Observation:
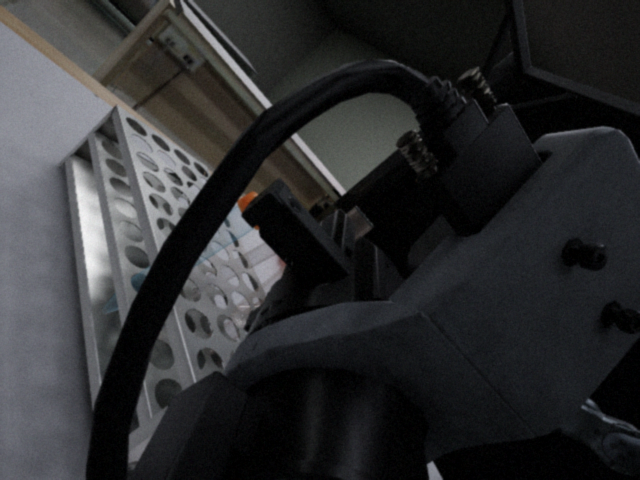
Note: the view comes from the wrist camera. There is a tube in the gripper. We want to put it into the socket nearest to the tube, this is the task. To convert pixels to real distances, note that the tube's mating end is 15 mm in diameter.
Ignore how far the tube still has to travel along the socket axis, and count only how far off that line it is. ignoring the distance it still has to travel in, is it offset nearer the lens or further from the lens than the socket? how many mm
further from the lens, 5.4 mm
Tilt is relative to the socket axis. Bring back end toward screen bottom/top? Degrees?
Toward screen bottom, 2°
